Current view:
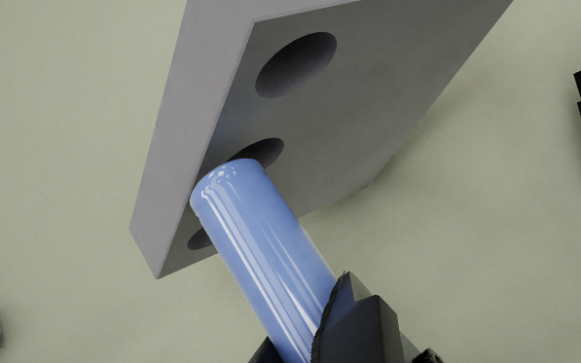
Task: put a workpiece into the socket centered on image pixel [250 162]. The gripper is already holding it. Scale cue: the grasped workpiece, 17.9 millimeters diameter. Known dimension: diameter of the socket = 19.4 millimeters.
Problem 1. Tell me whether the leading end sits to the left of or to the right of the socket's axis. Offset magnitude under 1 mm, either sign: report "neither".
Left
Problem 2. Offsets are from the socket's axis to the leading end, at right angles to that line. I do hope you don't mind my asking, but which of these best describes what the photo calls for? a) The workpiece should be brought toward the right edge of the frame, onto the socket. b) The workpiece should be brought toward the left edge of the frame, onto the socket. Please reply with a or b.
a
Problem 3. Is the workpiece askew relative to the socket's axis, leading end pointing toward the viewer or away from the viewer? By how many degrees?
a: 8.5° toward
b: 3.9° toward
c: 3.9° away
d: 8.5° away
c
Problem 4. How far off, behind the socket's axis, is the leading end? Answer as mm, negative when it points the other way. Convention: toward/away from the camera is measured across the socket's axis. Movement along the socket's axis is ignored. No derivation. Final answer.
-12.9
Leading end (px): (224, 181)
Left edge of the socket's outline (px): (216, 183)
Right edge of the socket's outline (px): (283, 142)
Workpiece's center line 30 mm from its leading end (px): (294, 293)
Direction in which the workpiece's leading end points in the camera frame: [-0.54, -0.76, 0.37]
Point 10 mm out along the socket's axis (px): (270, 195)
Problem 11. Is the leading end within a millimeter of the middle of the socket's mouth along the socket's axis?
No
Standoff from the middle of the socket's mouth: 5.8 mm
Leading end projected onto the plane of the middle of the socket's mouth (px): (211, 161)
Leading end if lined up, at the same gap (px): (262, 181)
